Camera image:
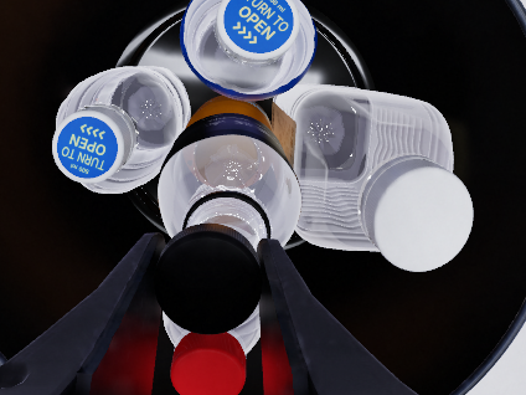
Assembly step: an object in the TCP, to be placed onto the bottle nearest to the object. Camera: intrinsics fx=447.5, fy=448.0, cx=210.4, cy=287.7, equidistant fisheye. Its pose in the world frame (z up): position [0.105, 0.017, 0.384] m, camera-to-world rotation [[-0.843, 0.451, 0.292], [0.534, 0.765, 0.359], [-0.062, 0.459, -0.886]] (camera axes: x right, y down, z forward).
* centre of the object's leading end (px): (209, 273)
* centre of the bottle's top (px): (225, 247)
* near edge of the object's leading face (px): (215, 222)
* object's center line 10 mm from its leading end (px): (207, 284)
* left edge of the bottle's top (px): (186, 243)
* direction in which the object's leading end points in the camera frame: [0.04, -0.33, 0.94]
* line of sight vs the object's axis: 18°
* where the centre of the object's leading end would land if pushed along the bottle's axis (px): (212, 253)
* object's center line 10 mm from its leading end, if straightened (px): (207, 289)
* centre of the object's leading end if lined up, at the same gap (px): (223, 267)
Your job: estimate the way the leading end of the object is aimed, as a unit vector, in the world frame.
[0.09, 0.11, -0.99]
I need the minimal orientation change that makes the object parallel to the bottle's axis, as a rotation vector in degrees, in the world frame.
[-6, 5, 0]
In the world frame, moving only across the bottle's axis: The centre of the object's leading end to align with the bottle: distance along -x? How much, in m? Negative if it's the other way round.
0.0045
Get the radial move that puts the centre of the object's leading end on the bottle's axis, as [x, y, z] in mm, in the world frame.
[-4.5, 0.5, 0.0]
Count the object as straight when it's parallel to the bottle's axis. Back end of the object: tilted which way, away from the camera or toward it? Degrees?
Toward the camera, 8°
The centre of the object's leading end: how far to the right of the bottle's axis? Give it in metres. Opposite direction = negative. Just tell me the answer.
-0.0038
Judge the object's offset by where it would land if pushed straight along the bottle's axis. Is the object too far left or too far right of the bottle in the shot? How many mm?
Left, 3.8 mm
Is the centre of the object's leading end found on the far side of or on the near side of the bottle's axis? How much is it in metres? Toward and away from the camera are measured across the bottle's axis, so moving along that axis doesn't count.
far side, 0.0024 m
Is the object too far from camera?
Yes
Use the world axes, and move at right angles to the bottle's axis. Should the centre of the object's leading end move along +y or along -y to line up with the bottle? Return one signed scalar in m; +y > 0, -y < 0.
0.0005
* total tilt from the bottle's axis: 8°
